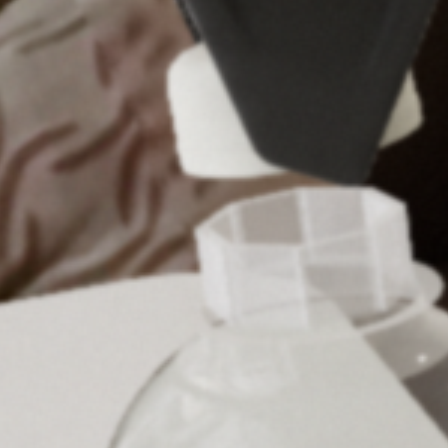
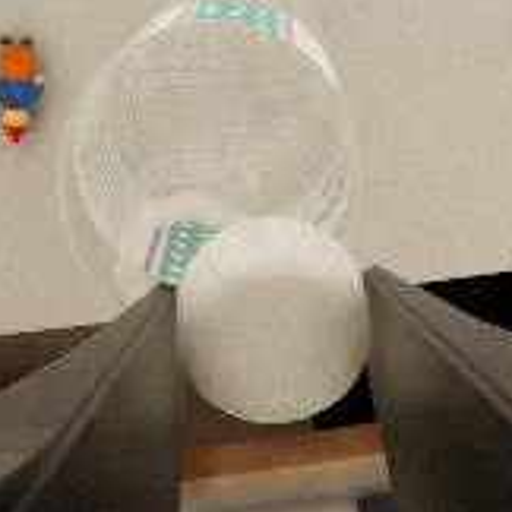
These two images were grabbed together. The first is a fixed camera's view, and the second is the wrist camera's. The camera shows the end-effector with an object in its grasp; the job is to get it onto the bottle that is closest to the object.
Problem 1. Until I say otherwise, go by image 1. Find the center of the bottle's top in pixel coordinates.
(298, 216)
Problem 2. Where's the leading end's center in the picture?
(300, 141)
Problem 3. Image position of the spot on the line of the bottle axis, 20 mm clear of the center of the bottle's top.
(275, 43)
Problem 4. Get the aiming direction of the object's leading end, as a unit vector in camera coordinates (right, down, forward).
[0.22, 0.96, 0.19]
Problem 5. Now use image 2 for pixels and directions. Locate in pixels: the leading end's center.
(271, 306)
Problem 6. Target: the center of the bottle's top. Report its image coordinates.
(187, 278)
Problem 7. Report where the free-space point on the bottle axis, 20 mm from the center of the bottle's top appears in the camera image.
(172, 345)
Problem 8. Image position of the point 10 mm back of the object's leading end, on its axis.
(274, 336)
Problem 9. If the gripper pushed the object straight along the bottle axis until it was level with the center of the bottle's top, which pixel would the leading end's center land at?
(271, 291)
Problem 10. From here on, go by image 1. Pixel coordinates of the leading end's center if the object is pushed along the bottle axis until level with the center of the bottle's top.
(306, 183)
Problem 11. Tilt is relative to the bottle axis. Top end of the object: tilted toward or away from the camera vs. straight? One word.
away
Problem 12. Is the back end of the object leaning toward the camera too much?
No
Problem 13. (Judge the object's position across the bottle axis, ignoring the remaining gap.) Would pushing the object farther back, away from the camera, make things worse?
Yes
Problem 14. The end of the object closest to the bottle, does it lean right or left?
It leans right.
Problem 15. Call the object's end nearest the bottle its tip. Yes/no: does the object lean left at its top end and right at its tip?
yes
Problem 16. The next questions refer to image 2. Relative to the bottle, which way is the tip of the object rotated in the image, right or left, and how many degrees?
Left, 2.1 degrees
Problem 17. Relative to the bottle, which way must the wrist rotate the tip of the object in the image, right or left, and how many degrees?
Right, 2.1 degrees
